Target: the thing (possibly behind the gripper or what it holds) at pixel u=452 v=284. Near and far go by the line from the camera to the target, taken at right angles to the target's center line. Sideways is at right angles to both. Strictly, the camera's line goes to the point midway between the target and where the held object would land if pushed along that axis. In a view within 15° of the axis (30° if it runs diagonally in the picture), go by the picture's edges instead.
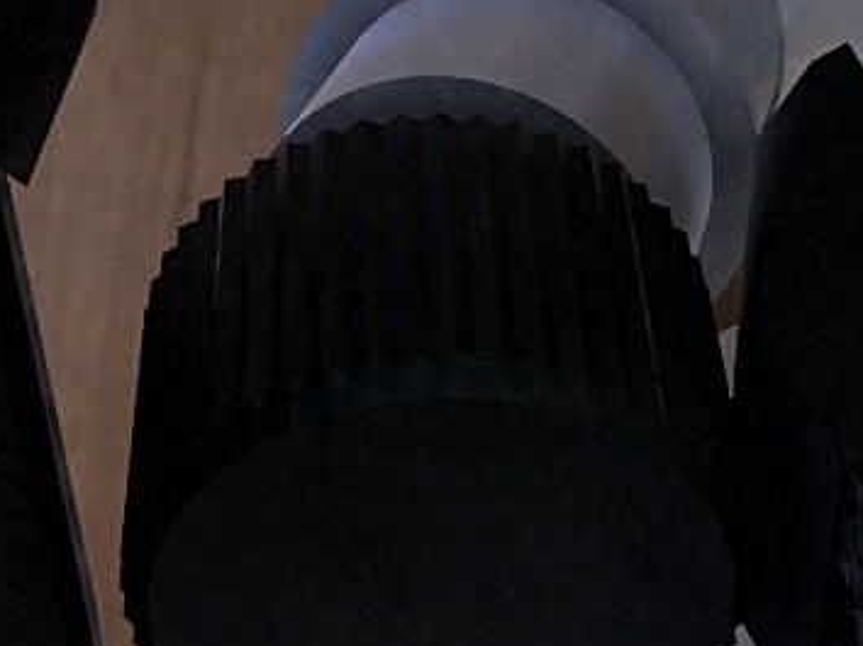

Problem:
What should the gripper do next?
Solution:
Tilt the held cap's tail end 20 degrees left and 7 degrees towards the camera, pivoting on its leading end. Then slide it straight on.
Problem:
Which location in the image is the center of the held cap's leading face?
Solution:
[427, 339]
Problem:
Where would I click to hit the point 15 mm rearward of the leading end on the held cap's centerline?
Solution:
[438, 542]
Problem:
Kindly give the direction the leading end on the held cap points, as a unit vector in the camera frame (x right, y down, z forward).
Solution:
[-0.03, -0.59, 0.81]
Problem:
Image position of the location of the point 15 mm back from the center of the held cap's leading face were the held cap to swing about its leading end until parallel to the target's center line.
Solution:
[356, 479]
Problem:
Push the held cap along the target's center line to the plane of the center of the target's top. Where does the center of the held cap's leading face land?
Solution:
[456, 283]
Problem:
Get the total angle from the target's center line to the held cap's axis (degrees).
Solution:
21 degrees
